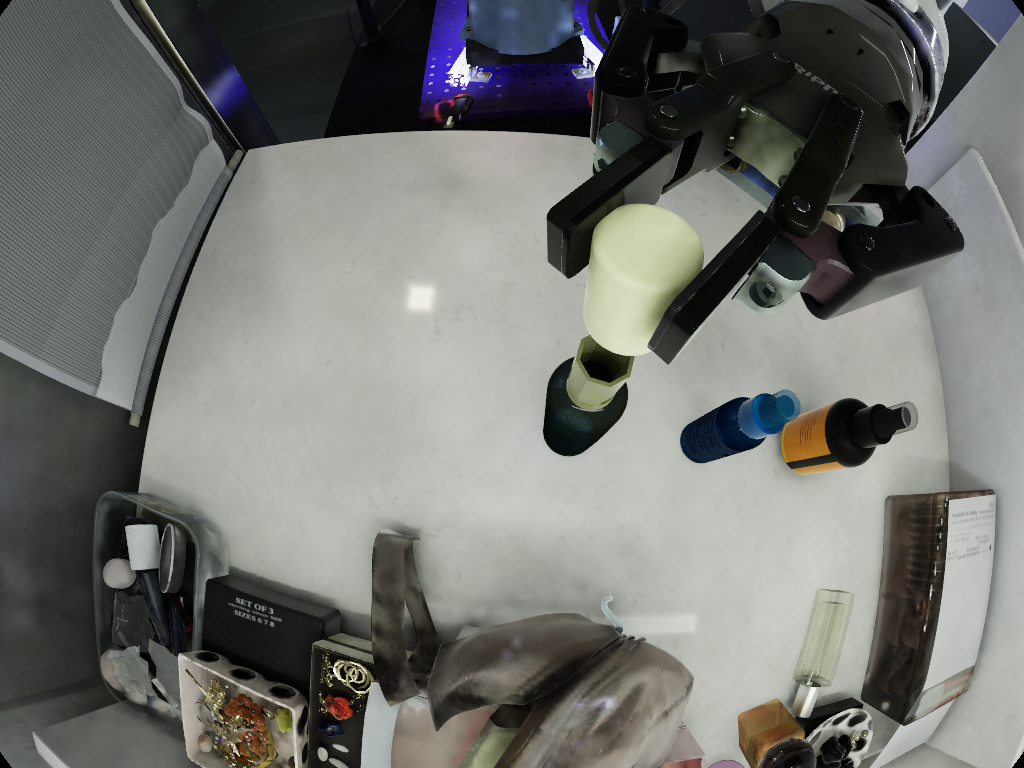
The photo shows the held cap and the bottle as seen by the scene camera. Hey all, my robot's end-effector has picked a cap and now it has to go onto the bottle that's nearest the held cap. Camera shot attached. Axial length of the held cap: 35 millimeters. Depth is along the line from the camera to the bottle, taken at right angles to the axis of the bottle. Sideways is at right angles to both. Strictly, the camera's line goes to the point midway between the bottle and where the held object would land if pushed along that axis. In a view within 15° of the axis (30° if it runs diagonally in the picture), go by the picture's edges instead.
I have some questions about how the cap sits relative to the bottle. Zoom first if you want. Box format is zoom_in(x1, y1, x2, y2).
zoom_in(510, 210, 730, 430)
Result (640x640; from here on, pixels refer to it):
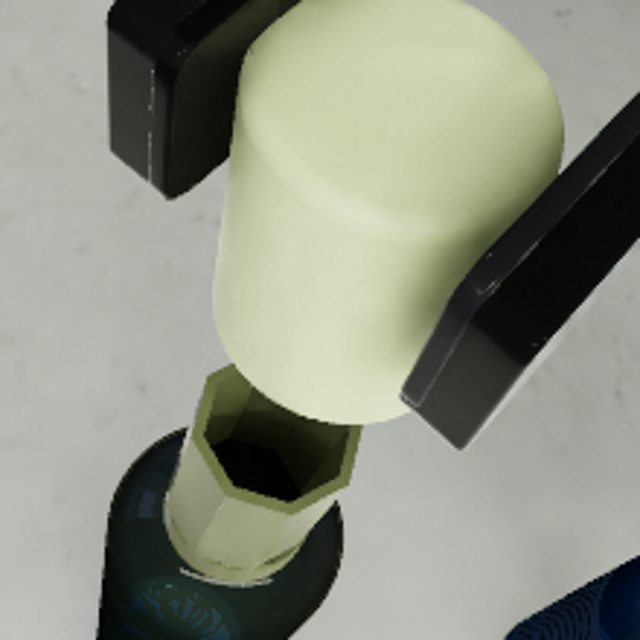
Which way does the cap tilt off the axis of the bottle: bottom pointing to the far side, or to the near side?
Near side
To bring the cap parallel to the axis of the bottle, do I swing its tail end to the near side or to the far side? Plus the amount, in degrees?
3.0 deg to the near side
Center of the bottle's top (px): (278, 428)
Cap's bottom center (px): (339, 313)
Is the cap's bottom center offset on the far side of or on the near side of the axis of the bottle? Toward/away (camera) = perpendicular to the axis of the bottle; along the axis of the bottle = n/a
Far side
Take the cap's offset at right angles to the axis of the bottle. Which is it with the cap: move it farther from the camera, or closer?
Move it closer to the camera, 3 mm.
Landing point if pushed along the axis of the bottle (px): (286, 407)
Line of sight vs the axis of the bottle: 21.3 deg
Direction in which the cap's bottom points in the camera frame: [0.05, 0.33, 0.94]
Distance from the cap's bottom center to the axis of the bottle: 3 mm
